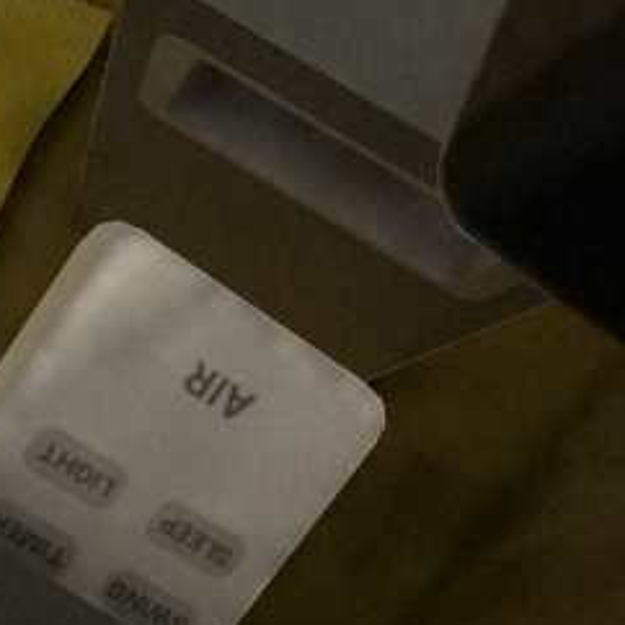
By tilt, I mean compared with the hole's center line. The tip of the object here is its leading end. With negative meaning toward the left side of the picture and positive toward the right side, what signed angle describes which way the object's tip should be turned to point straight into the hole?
-5°
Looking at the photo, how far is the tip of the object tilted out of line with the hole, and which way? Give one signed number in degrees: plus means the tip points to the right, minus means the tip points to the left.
5°
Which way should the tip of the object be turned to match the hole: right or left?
Left
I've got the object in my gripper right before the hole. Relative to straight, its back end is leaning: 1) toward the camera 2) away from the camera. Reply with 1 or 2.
2
